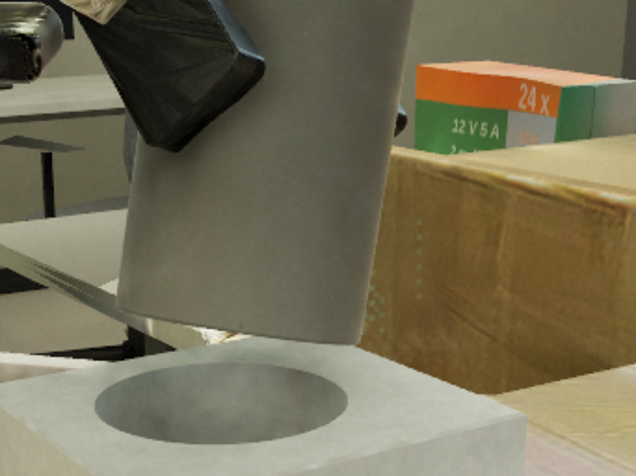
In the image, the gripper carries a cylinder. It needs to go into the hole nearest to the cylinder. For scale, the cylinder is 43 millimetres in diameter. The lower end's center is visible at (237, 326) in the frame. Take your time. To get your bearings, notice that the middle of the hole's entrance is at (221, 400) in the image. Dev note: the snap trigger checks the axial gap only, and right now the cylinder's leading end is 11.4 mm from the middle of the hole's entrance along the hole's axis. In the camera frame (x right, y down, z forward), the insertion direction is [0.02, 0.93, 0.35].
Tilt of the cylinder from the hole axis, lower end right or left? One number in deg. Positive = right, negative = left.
-10

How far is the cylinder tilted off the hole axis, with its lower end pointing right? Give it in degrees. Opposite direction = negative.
-10

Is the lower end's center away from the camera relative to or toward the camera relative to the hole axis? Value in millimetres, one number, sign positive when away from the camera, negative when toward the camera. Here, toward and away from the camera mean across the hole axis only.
6.1

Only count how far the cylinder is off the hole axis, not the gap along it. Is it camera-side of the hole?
No.

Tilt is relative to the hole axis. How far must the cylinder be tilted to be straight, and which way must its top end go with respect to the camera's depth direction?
12 degrees, top end toward the camera

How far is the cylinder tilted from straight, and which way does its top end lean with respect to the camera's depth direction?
12 degrees, top end away from the camera
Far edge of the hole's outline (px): (221, 362)
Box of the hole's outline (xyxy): [94, 362, 347, 444]
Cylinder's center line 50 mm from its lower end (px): (280, 31)
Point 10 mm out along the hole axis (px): (219, 344)
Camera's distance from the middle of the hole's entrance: 22.3 cm
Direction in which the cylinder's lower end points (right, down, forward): [-0.15, 0.98, 0.15]
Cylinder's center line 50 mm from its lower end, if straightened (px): (232, 24)
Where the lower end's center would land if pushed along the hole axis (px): (238, 388)
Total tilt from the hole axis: 15°
